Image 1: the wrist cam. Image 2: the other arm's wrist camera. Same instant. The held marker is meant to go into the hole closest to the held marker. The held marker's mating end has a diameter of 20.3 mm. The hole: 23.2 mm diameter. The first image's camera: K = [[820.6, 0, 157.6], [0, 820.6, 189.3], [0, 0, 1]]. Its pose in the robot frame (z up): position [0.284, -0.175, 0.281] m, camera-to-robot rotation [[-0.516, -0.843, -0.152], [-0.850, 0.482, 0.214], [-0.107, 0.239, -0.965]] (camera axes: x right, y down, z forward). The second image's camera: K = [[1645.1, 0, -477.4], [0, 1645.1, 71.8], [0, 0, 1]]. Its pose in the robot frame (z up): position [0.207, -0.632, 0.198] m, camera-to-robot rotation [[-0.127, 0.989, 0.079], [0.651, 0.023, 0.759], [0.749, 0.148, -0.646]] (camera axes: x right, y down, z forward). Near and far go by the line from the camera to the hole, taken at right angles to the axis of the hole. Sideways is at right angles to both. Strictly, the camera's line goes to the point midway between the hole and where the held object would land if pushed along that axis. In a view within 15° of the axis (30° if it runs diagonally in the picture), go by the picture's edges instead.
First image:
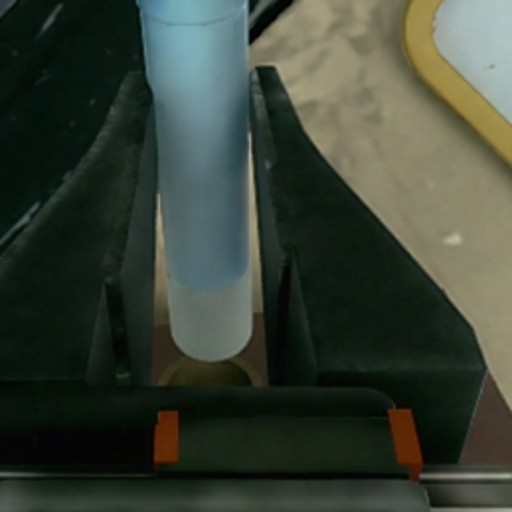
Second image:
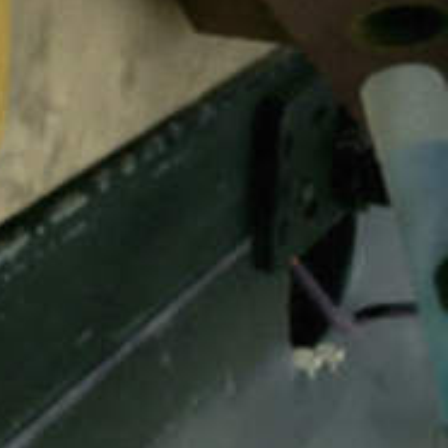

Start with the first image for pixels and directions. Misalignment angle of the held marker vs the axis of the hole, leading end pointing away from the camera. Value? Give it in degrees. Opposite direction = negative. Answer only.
4
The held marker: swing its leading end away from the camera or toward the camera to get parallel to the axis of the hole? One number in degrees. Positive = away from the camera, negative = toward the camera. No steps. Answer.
-4
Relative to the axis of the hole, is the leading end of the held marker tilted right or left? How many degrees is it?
Left, 1°
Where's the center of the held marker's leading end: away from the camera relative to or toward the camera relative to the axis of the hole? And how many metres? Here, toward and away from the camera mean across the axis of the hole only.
Away, 0.0022 m
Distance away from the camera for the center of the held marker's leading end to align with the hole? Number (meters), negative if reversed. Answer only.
-0.0022
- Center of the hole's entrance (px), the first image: (209,389)
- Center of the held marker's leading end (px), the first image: (211,332)
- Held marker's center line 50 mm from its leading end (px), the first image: (203,179)
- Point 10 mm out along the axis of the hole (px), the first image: (206,363)
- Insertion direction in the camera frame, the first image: [0.10, 0.82, 0.57]
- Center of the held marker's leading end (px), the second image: (400,81)
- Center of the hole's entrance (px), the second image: (401,26)
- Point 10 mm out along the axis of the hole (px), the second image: (406,56)
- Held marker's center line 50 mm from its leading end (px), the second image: (444,240)
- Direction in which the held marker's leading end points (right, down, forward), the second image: [0.07, -0.83, 0.55]
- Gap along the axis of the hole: 0.0187 m
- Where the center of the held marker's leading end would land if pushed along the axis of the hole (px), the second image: (391,24)
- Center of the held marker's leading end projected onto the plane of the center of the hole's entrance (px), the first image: (216,382)
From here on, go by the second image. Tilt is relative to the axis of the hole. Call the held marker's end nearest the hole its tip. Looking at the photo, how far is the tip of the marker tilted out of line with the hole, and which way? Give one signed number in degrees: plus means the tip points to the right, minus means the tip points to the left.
-4°
